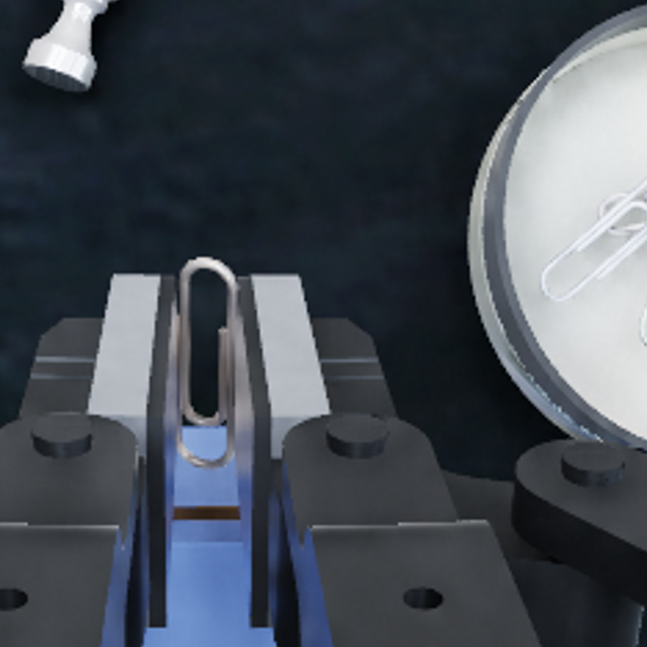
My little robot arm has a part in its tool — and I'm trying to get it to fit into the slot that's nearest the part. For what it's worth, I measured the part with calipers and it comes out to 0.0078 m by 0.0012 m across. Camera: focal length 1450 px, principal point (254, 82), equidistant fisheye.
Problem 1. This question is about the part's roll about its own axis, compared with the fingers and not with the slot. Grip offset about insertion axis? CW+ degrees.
+20.4°
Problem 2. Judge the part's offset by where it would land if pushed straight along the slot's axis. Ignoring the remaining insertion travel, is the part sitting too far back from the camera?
No.
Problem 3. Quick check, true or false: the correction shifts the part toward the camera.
False
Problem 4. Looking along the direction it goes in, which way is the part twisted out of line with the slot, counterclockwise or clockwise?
It's twisted 21.4° clockwise out of line.
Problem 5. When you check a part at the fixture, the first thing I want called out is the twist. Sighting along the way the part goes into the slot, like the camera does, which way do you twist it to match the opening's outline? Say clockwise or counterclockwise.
counterclockwise
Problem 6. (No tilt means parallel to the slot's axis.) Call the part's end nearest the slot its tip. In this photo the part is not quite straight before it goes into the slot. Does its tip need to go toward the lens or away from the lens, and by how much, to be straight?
Toward the lens, 9.6°
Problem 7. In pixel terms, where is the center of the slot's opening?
(207, 513)
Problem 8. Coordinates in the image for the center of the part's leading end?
(203, 468)
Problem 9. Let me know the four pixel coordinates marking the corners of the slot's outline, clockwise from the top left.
(166, 507), (247, 506), (248, 519), (166, 520)
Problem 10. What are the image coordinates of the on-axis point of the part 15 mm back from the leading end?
(203, 362)
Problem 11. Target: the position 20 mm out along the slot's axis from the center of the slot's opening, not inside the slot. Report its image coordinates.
(207, 363)
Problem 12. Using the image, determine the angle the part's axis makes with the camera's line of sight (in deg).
52.2
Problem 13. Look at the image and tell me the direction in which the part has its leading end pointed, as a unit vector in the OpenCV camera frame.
[-0.02, 0.92, 0.38]
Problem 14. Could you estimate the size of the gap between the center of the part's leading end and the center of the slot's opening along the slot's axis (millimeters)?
8.0
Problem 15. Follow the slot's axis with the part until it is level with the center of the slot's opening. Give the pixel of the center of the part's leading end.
(203, 526)
